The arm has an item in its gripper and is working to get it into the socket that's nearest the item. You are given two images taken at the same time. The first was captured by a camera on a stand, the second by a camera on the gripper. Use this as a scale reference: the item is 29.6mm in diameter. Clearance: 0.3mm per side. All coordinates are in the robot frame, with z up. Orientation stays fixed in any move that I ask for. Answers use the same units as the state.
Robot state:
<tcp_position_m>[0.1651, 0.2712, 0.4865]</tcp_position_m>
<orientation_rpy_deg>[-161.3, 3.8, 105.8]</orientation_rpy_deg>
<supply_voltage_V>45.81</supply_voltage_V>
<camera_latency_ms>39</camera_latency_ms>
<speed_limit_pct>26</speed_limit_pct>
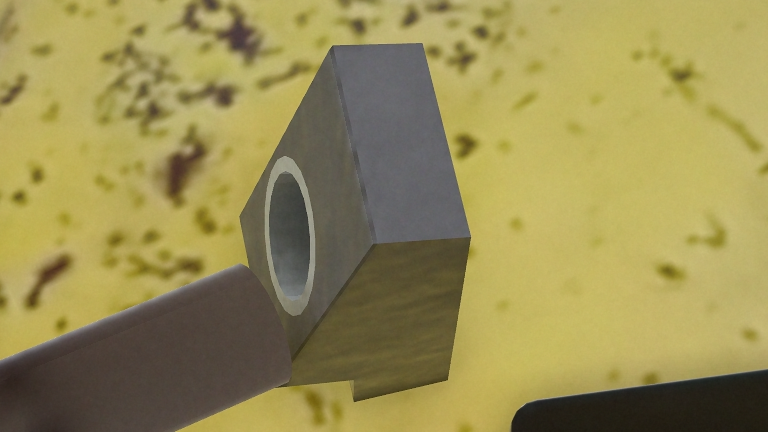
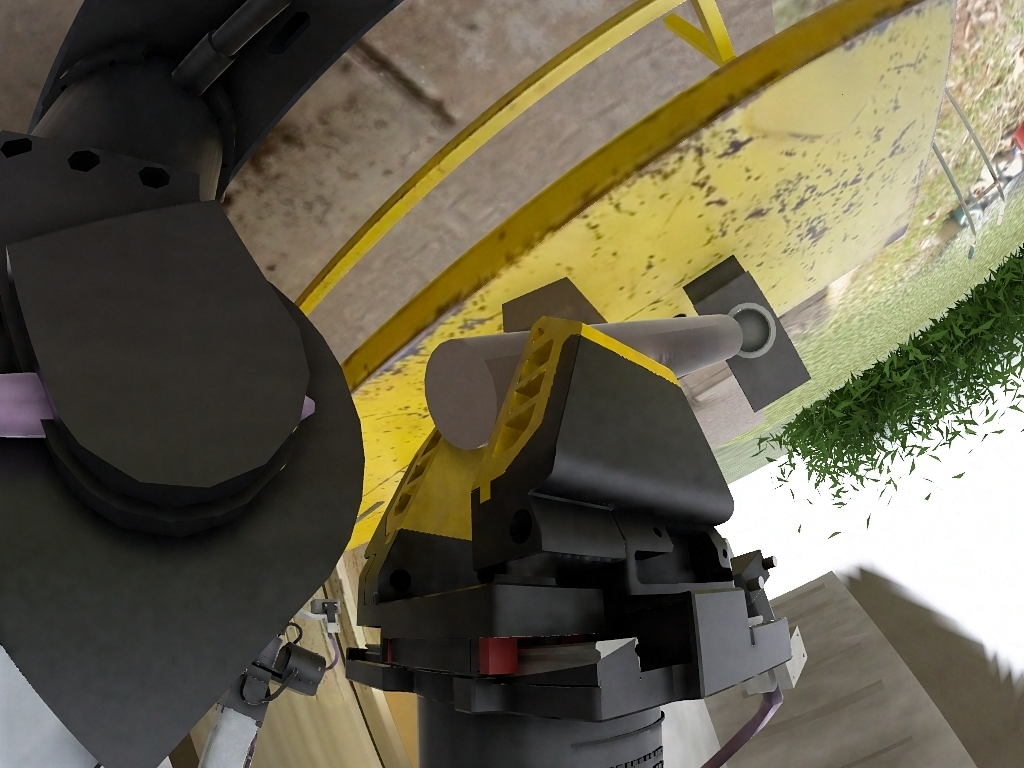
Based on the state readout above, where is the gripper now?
[0.1651, 0.2712, 0.4865]
